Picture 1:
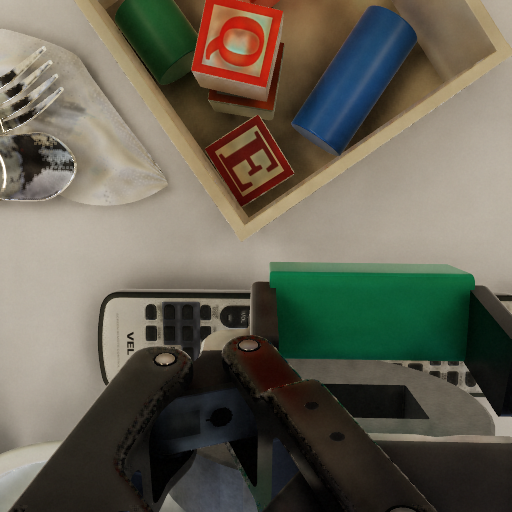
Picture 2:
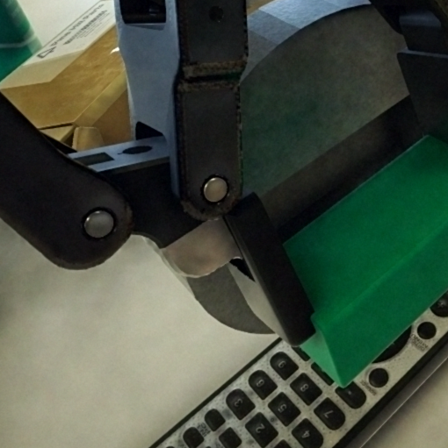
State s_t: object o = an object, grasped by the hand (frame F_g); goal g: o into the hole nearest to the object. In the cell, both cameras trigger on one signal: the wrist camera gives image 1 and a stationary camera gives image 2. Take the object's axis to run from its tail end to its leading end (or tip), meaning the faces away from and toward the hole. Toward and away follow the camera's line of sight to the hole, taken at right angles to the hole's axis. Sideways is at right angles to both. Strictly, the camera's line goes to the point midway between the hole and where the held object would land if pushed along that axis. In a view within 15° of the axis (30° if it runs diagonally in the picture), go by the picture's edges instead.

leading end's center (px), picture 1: (361, 349)
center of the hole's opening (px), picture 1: (320, 398)
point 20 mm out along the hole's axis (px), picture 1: (322, 340)
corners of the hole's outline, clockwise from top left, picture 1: (228, 381), (405, 385), (430, 419), (221, 414)
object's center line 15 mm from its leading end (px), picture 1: (363, 303)
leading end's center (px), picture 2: (356, 223)
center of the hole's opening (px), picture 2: (348, 179)
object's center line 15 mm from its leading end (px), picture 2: (395, 251)
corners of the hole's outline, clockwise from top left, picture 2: (246, 205), (417, 88), (425, 160), (274, 277)
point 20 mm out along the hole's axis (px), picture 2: (394, 211)
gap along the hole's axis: 18.4 mm
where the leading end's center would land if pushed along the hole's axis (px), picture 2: (313, 192)
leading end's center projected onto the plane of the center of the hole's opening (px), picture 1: (359, 404)
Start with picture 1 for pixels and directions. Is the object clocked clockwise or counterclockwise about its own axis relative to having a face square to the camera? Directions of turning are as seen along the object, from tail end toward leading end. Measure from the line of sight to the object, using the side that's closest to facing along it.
counterclockwise
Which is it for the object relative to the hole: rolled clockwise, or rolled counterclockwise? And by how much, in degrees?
counterclockwise, 1°
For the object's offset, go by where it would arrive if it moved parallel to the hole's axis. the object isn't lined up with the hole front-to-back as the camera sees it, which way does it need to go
back, away from the camera
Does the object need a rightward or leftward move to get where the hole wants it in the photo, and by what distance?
Leftward, 12.8 mm
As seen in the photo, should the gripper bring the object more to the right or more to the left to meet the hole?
It should bring it more to the left.
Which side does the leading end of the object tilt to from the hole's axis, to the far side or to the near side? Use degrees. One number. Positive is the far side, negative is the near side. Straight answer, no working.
1
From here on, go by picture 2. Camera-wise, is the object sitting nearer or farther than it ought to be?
nearer
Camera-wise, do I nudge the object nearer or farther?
farther
